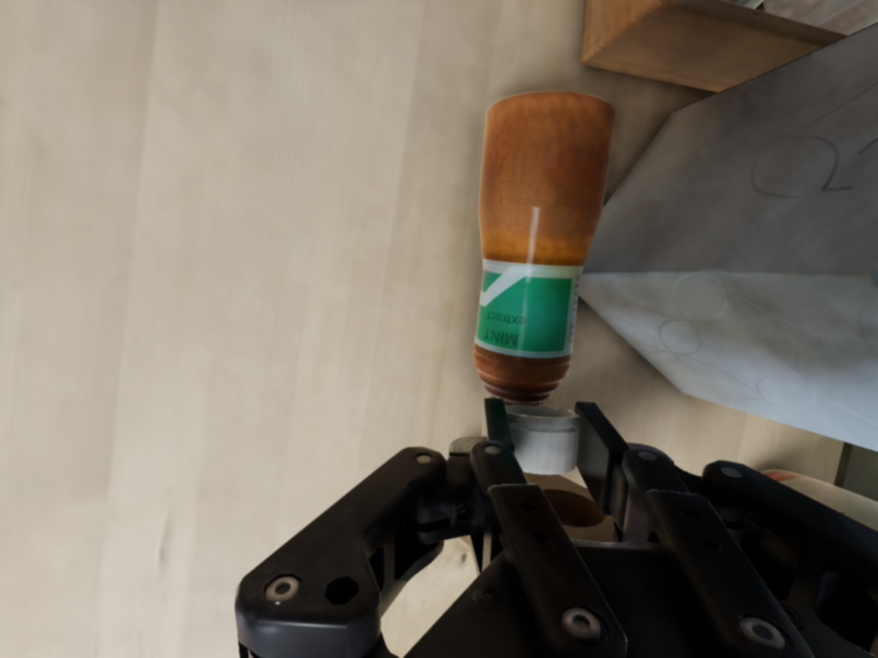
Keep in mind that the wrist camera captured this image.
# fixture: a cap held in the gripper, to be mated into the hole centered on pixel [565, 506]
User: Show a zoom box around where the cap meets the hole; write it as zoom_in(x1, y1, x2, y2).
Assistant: zoom_in(380, 380, 650, 650)
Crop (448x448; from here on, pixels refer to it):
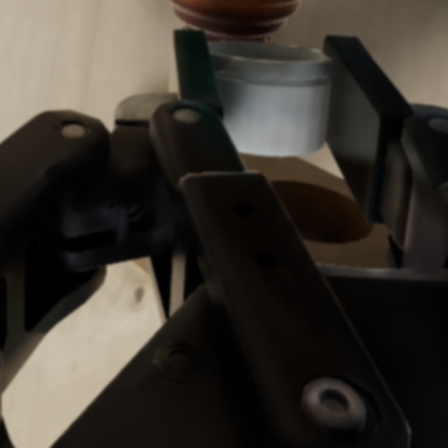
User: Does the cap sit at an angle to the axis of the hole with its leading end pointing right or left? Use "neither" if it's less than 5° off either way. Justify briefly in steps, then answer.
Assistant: Leading end at (259, 140)
10 mm back along its center line: (261, 94)
If it were straight, that would be at (263, 96)
The difference has a component of 2.9 px left
At about 4.7 px/mm, that's 2.9 / 4.7 = 0.6 mm
Its rear end leans asin(0.6 / 10) = 3° that way, so its leading end points right
Answer: neither
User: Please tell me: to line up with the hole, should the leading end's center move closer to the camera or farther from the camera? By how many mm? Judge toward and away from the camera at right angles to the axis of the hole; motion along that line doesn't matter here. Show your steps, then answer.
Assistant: Leading end at (259, 140), hole at (308, 209)
Gap along the axis ≈ 22.7 mm
Pushed straight in, it lands at (248, 238)
Its miss has a component of 40.7 px closer to the camera
Scale that way ≈ 2.04 px/mm
Offset = 40.7 / 2.04 = 20.0 mm
Answer: 20.0 mm farther
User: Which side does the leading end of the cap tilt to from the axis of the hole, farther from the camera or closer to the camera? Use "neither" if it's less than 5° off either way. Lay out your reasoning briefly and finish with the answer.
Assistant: If it were straight, the cap would be seen about 69° from end-on
It's seen about 76° from end-on
Its rear end leans 76 - 69 = 7° farther from the camera, so its leading end points closer to the camera
Answer: Closer
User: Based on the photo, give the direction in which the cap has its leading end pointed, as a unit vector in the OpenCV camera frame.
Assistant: [-0.05, 1.00, -0.03]
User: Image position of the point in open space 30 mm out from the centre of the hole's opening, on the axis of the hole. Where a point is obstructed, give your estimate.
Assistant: (321, 90)
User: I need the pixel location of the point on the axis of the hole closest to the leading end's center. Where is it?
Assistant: (318, 119)
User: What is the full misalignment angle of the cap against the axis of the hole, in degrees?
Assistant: 8
